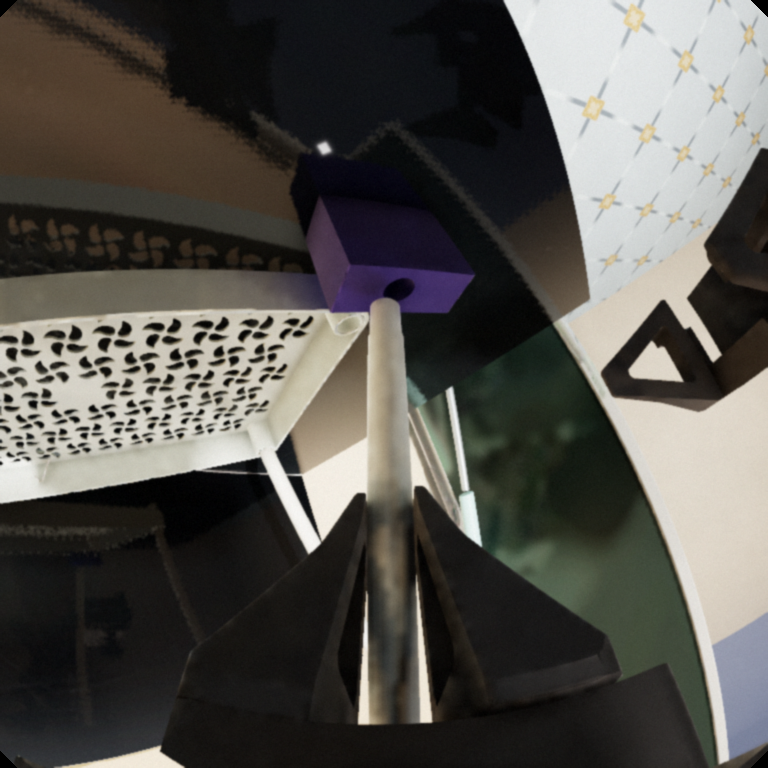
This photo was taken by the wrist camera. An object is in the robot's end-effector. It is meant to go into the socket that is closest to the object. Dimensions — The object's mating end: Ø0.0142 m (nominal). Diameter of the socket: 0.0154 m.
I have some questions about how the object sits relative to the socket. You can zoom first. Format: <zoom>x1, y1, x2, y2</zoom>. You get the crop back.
<zoom>310, 250, 470, 410</zoom>
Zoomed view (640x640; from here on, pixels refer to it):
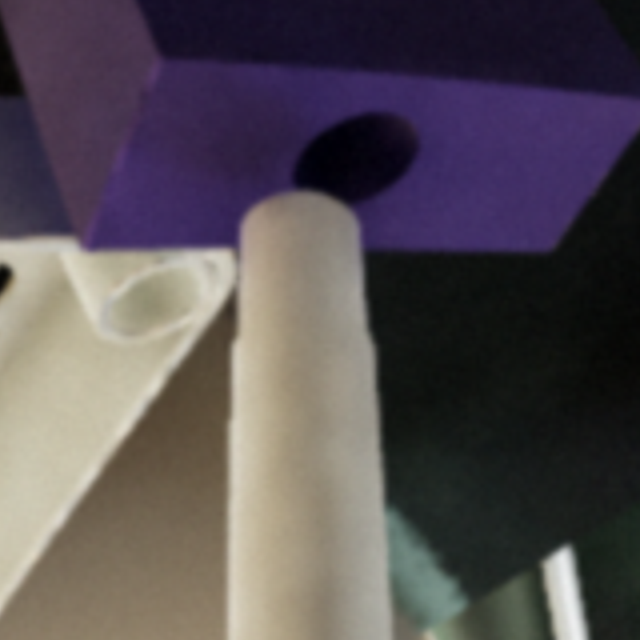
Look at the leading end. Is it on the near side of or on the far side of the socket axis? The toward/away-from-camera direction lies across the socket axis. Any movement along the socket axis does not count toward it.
Near side
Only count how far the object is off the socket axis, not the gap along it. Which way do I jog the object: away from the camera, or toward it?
away
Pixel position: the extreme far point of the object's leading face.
(316, 264)
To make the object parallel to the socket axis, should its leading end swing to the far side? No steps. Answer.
No
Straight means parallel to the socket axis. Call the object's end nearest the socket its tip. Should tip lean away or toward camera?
toward
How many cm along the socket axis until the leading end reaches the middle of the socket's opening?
1.0 cm
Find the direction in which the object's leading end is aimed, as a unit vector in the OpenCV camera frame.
[-0.02, -0.86, 0.52]
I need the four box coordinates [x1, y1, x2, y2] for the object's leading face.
[241, 185, 359, 265]
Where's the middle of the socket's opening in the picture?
(356, 161)
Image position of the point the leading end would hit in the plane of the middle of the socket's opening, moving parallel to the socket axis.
(270, 163)
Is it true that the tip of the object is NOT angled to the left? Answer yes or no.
yes
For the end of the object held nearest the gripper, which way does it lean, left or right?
left
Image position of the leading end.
(299, 226)
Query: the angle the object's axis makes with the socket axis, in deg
19°
